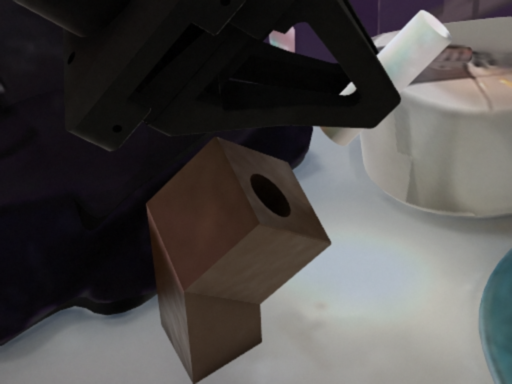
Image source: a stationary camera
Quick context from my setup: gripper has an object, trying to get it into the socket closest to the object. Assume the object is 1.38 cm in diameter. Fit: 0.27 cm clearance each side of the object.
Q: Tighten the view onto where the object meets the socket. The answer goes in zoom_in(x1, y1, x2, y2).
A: zoom_in(200, 0, 490, 290)
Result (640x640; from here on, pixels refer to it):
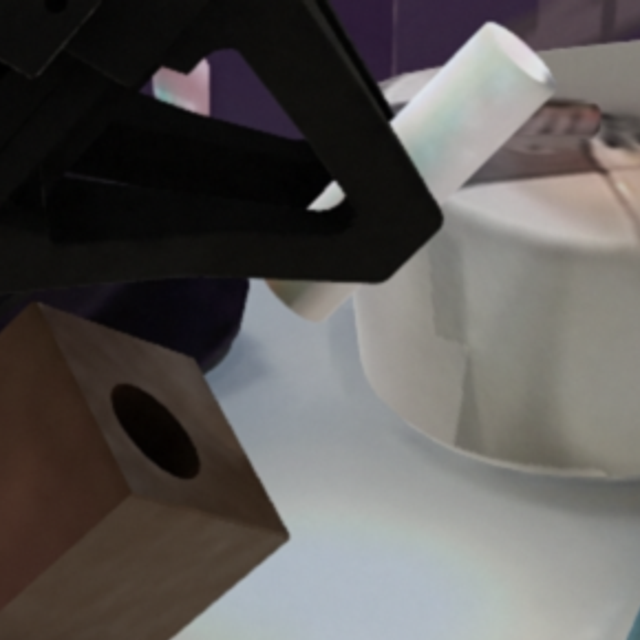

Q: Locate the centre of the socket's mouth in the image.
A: (155,430)

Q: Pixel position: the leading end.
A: (292,289)

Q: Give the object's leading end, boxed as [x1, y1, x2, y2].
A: [257, 255, 326, 324]

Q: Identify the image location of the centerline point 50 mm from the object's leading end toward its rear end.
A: (521,56)

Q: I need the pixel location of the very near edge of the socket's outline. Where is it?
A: (137,447)

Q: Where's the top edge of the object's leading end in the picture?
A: (259,257)

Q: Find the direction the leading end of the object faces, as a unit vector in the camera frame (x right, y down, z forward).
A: [-0.61, 0.63, 0.47]

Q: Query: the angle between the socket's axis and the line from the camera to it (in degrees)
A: 66.8°

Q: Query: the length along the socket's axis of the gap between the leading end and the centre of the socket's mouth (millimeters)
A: 31.3 mm

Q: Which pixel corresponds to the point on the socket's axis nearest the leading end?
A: (296,303)

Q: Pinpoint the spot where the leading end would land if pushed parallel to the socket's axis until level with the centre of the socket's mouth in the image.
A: (152,416)

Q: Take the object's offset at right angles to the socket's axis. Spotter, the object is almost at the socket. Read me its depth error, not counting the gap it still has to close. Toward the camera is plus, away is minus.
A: -3.0 mm

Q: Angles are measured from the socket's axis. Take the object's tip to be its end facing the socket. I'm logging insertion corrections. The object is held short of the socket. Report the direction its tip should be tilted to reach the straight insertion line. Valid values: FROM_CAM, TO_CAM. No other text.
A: TO_CAM

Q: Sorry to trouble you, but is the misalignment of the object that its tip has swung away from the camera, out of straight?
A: Yes

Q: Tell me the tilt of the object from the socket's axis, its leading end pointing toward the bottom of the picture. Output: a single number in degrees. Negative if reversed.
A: 2.9

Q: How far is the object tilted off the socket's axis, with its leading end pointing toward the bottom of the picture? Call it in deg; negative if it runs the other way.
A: 2.9
